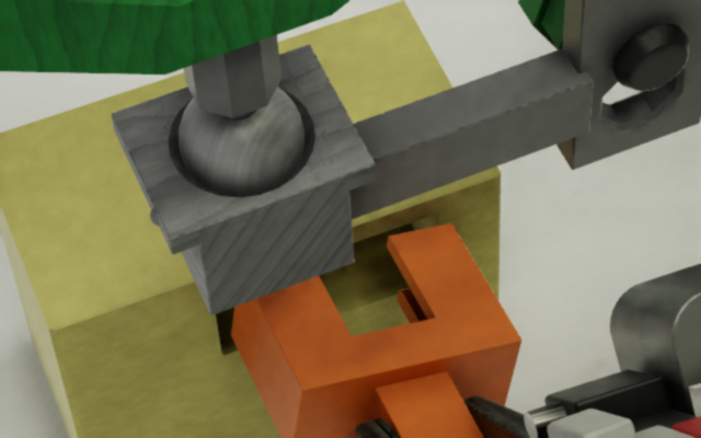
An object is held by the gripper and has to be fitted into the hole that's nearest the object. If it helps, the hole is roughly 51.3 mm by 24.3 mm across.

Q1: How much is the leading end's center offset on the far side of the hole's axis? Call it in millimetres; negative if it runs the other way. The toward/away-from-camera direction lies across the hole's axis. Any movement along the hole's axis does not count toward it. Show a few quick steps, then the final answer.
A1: Leading end at (341, 278), hole at (329, 285)
Gap along the axis ≈ 6.0 mm
Pushed straight in, it lands at (331, 257)
Its miss has a component of 24.5 px nearer to the camera
Scale that way ≈ 2.59 px/mm
Offset = 24.5 / 2.59 = 9.5 mm
So: -9.5
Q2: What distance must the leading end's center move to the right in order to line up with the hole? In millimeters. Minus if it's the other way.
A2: -3.0
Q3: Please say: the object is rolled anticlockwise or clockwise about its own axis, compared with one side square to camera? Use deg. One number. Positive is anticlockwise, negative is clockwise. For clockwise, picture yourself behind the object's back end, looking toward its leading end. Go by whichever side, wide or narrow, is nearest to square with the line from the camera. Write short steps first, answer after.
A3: Across its leading end, its midline runs from (234, 300) to (444, 256)
Square to the camera, that would run from (241, 333) to (441, 224)
So it's rolled about 26° clockwise
So: -26
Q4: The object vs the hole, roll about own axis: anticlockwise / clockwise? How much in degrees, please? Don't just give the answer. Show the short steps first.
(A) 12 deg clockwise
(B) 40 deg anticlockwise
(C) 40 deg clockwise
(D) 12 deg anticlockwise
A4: Across its leading end, its midline runs from (234, 300) to (444, 256)
Matched to the hole, that would run from (235, 317) to (445, 240)
So it's rolled about 12° clockwise
So: A
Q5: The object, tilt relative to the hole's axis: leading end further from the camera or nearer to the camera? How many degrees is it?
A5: Further, 5 deg
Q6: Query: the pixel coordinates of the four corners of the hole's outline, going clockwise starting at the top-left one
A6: (212, 292), (438, 213), (439, 279), (222, 356)
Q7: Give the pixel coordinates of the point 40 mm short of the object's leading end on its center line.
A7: (417, 417)
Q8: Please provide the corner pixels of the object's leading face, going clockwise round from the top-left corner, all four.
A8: (239, 265), (452, 221), (437, 290), (230, 335)
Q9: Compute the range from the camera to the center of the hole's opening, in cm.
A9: 49.1 cm
